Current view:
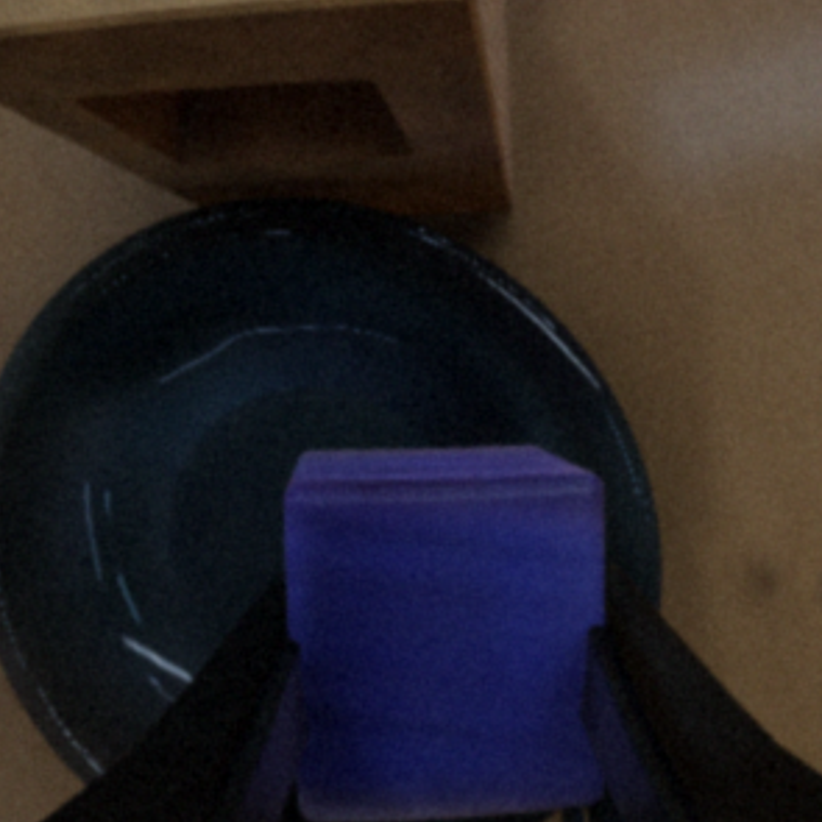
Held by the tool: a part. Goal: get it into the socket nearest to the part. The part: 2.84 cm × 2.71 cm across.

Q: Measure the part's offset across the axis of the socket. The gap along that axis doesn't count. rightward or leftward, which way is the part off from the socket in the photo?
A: rightward
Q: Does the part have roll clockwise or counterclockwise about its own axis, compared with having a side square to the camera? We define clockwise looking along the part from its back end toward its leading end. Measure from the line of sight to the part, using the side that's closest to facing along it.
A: Clockwise
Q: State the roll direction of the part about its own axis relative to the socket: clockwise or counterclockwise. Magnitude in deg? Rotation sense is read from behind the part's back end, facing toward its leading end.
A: 12 degrees clockwise
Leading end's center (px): (432, 462)
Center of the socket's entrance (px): (259, 129)
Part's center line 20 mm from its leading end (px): (436, 657)
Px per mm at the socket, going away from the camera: 2.6
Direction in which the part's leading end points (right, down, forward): [-0.02, -0.98, 0.19]
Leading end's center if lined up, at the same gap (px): (259, 463)
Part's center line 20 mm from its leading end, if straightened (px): (437, 659)
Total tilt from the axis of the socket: 1 degree
